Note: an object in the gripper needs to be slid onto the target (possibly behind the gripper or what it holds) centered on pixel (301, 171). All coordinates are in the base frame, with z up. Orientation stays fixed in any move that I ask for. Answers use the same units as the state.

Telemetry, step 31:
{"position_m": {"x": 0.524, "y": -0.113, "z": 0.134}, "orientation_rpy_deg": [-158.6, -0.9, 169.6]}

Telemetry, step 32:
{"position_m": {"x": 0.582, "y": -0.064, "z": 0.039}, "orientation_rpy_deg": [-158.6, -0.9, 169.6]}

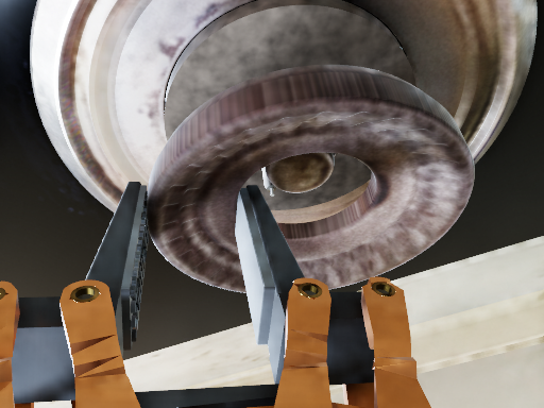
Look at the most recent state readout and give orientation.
[-158.6, -0.9, 169.6]

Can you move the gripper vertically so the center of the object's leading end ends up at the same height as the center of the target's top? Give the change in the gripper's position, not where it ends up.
{"x": 0.000, "y": 0.000, "z": -0.005}

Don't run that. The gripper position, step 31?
{"x": 0.524, "y": -0.113, "z": 0.134}

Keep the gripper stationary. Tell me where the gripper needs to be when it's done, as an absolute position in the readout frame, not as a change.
{"x": 0.582, "y": -0.064, "z": 0.039}
